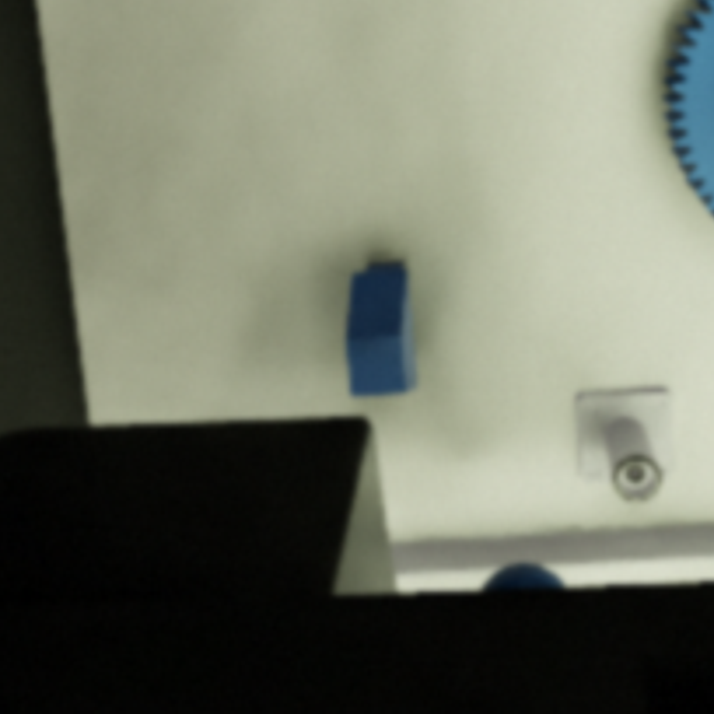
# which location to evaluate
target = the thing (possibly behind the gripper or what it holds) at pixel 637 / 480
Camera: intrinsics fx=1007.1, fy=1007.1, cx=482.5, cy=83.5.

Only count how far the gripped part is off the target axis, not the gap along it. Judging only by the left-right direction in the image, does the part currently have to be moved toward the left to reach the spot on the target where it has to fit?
No

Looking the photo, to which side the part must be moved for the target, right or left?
Right

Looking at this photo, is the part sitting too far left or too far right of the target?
It's sitting too far left.

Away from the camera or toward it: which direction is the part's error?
Away from the camera.

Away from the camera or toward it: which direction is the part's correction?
Toward the camera.
